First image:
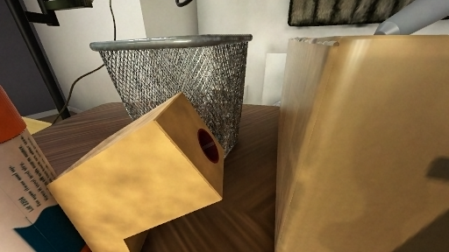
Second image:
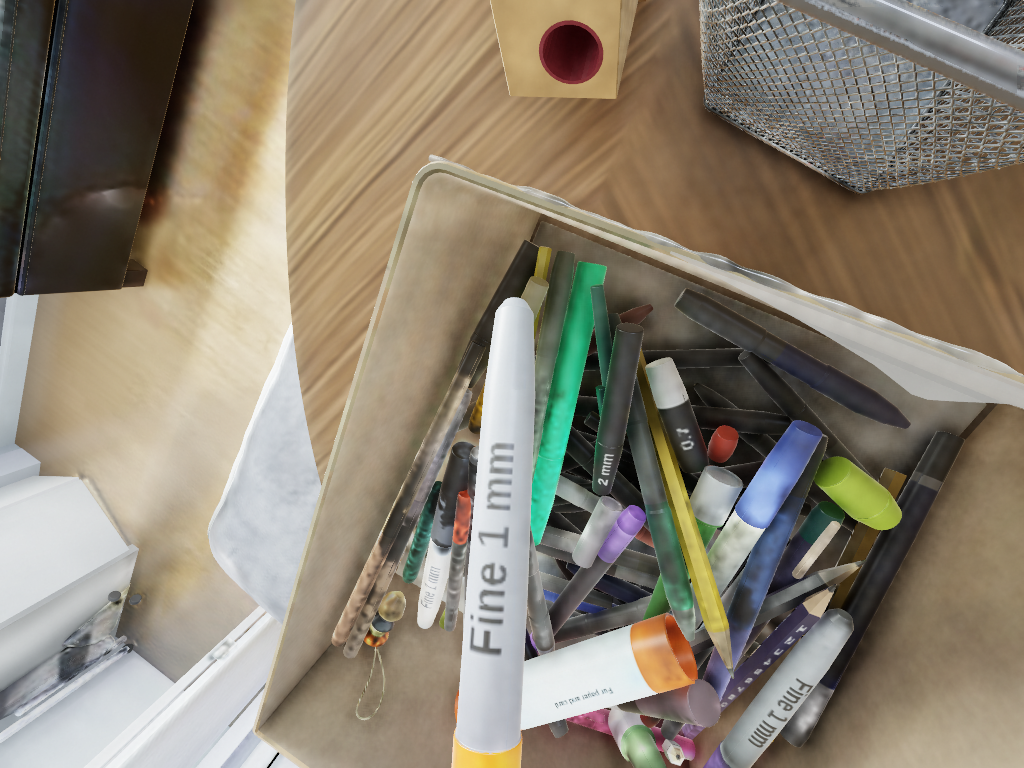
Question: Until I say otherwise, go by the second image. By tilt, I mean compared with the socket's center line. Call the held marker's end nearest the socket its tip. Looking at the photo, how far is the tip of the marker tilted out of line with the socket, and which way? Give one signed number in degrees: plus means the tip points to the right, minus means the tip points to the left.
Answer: -9.8°

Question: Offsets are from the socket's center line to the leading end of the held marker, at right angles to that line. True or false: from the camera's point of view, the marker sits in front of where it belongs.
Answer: True

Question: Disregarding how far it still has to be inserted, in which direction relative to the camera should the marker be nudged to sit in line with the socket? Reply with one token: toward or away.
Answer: away

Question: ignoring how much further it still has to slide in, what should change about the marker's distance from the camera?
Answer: make it farther

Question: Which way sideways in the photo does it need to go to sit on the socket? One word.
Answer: left

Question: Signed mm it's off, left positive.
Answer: -1.8 mm

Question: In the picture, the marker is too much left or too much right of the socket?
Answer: Too much right
